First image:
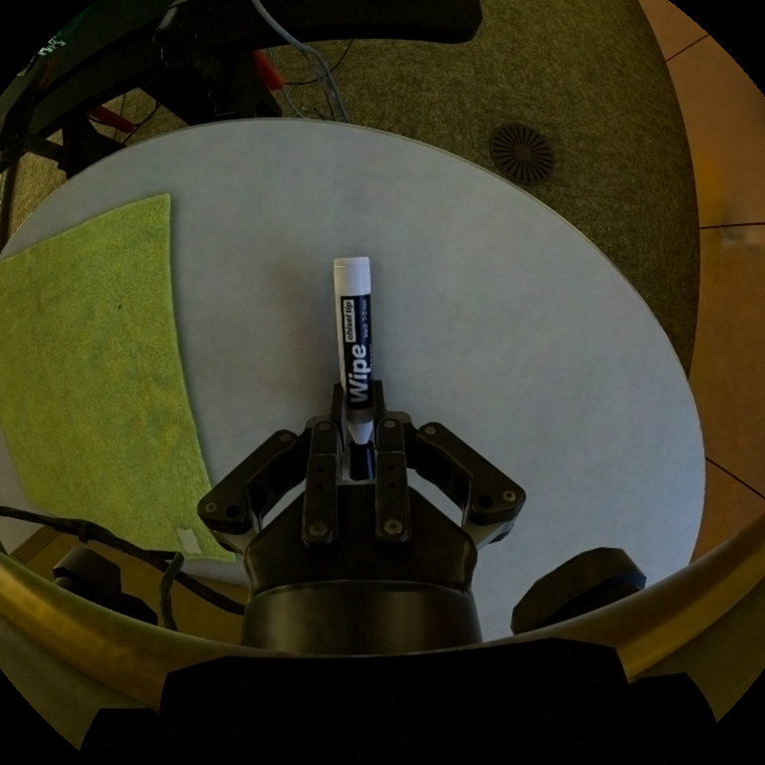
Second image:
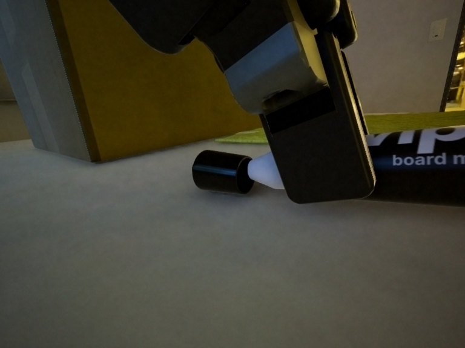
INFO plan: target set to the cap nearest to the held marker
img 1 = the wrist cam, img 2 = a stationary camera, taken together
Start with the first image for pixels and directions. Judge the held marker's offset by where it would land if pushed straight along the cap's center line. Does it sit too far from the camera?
No.

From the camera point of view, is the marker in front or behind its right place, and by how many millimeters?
In front, 3.2 mm

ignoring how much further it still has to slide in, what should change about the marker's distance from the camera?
make it farther

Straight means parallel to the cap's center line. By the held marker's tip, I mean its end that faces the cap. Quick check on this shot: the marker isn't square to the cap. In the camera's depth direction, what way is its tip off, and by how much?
Away from the camera, 7°

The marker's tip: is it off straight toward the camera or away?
Away, by 7°.

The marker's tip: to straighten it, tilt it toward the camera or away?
Toward, by 7°.
